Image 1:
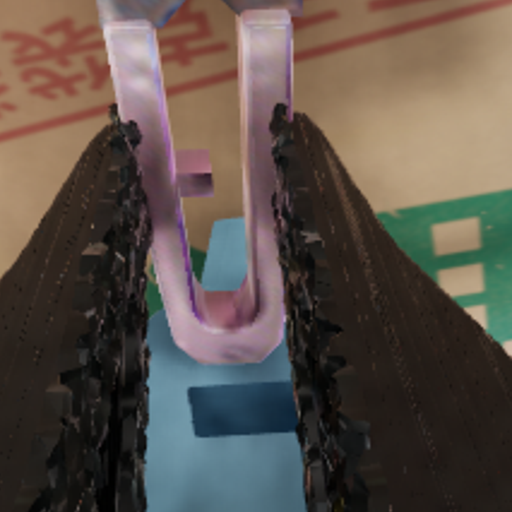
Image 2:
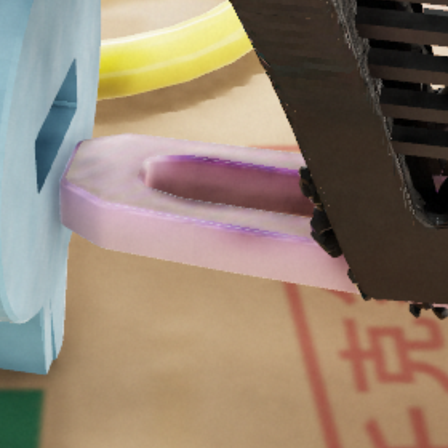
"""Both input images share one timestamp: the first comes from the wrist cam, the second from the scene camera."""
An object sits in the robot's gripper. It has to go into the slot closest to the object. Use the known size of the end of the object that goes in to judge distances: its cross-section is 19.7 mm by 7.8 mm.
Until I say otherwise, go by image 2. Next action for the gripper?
Turn the object 2° anticlockwise, as seen from its rear end. Move the object 7.1 mm toward the top of the picture and 9.3 mm nearer to the camera. Then guide it straight in.
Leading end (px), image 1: (228, 344)
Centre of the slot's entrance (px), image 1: (252, 408)
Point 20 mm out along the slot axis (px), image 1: (249, 339)
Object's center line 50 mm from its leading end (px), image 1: (207, 130)
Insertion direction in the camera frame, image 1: [0.04, 0.72, 0.70]
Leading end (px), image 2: (67, 182)
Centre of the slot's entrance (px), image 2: (57, 123)
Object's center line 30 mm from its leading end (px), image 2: (299, 215)
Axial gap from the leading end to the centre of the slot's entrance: 0.4 mm
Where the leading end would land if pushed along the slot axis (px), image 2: (64, 181)
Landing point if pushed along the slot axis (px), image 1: (228, 345)
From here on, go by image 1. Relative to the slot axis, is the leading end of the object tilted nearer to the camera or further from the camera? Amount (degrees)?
Nearer, 1°
